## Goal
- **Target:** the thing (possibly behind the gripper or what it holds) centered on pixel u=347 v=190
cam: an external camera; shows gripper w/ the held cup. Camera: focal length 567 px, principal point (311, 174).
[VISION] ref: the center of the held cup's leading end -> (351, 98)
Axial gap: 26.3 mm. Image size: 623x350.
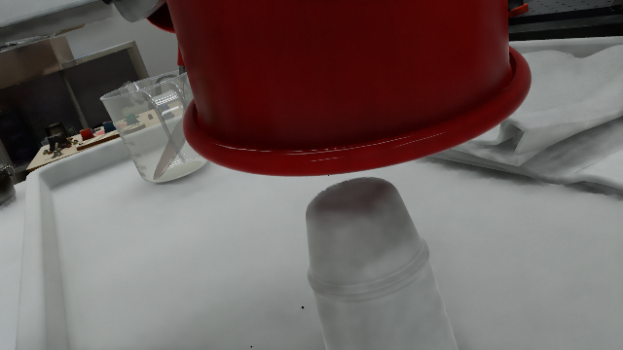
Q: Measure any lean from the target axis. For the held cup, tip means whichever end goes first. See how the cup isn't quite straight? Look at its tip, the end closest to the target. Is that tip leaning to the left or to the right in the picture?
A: Left
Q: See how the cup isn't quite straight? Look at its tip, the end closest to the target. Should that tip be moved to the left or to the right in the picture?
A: Right
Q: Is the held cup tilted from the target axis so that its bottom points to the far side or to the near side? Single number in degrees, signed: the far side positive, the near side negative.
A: 9
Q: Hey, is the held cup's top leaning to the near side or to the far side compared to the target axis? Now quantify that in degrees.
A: near side, 9°
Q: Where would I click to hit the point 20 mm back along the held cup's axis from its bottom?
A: (340, 25)
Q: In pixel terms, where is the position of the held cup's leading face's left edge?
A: (188, 128)
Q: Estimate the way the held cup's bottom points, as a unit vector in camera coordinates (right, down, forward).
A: [0.17, 0.87, 0.46]
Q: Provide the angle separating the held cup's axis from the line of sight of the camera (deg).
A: 70°
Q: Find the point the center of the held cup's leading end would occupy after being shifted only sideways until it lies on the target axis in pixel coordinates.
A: (323, 105)
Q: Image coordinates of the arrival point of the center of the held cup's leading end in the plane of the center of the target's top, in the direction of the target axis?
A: (374, 185)
